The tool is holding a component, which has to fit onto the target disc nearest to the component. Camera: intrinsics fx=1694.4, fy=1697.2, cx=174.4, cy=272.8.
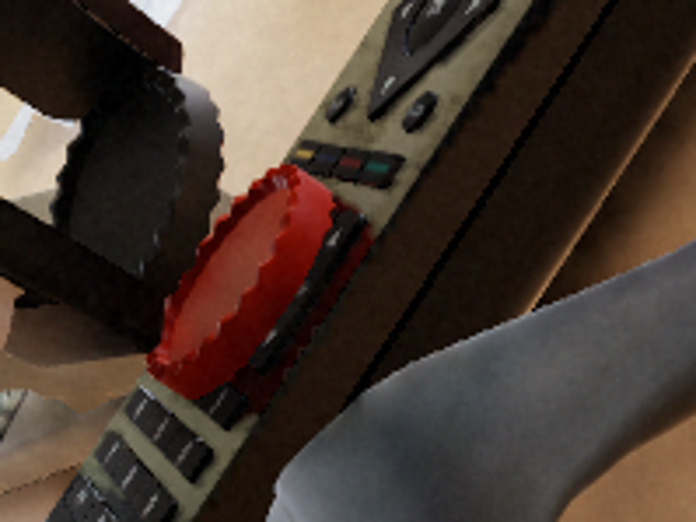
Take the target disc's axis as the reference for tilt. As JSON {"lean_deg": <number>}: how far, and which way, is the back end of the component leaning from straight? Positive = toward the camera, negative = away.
{"lean_deg": 18}

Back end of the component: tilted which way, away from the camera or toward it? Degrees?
Toward the camera, 18°

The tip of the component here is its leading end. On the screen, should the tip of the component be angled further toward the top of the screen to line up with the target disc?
No

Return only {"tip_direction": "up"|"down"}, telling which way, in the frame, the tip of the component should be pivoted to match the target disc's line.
{"tip_direction": "down"}

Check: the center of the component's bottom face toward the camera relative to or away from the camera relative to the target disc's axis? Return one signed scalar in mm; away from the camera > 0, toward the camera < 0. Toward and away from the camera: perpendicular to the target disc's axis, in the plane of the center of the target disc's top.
+2.8

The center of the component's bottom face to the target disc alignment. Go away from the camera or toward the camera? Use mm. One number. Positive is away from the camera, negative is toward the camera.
-2.8

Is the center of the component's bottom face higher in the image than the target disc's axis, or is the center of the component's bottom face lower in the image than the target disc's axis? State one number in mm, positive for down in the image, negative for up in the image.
-2.4

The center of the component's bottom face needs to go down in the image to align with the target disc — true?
Yes

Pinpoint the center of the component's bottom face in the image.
[152, 201]

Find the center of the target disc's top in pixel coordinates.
[218, 267]

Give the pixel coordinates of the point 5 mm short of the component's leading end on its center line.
[120, 190]

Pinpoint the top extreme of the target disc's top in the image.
[290, 161]

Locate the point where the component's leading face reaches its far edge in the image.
[99, 176]

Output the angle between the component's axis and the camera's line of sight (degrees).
61°

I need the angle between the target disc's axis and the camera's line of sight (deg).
75°

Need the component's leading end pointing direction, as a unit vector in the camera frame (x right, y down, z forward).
[0.82, 0.26, 0.51]

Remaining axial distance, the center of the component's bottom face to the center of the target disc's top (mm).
11.5 mm

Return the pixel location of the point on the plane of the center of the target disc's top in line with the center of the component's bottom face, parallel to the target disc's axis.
[223, 249]

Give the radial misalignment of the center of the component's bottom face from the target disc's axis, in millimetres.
3.6 mm
